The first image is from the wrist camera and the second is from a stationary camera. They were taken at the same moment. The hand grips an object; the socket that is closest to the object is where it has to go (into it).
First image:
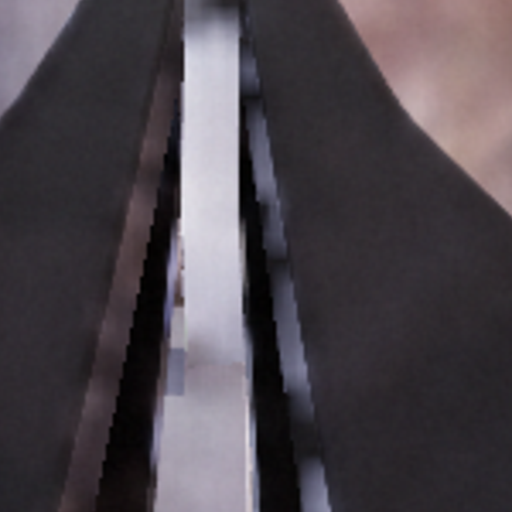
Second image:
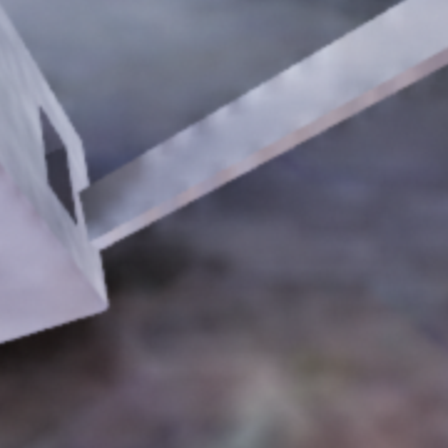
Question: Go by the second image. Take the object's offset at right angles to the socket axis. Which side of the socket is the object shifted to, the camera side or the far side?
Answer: The camera side, 6.6 mm.

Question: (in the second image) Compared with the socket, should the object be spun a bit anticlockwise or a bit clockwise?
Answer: clockwise

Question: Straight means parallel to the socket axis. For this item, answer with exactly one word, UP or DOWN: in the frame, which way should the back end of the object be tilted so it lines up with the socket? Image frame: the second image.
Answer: DOWN

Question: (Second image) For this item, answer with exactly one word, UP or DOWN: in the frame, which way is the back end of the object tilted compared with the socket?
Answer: UP

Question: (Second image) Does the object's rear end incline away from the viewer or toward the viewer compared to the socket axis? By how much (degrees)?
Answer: Toward, 10°

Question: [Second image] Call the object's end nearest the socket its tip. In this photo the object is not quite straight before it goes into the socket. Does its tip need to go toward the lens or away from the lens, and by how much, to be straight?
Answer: Toward the lens, 10°
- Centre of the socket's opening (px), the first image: (126, 370)
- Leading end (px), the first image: (216, 357)
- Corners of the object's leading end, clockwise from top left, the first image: (186, 352), (244, 346), (247, 362), (187, 367)
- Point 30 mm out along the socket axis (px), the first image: (120, 142)
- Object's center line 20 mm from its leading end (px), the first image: (217, 242)
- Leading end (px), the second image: (89, 220)
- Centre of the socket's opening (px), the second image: (57, 164)
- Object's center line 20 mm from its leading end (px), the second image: (279, 117)
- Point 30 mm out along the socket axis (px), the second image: (346, 55)
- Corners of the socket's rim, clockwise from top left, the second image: (38, 101), (66, 146), (77, 227), (48, 184)
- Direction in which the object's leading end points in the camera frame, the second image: [-0.80, 0.40, 0.45]
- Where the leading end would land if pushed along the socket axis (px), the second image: (64, 229)
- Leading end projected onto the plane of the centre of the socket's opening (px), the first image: (216, 374)

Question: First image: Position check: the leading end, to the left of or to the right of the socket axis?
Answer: Right

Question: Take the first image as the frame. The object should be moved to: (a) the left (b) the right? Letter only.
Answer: a

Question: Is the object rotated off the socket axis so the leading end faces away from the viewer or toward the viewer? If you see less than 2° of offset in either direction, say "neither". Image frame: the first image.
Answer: Away

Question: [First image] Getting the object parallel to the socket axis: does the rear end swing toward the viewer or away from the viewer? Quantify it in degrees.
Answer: Away, 13°
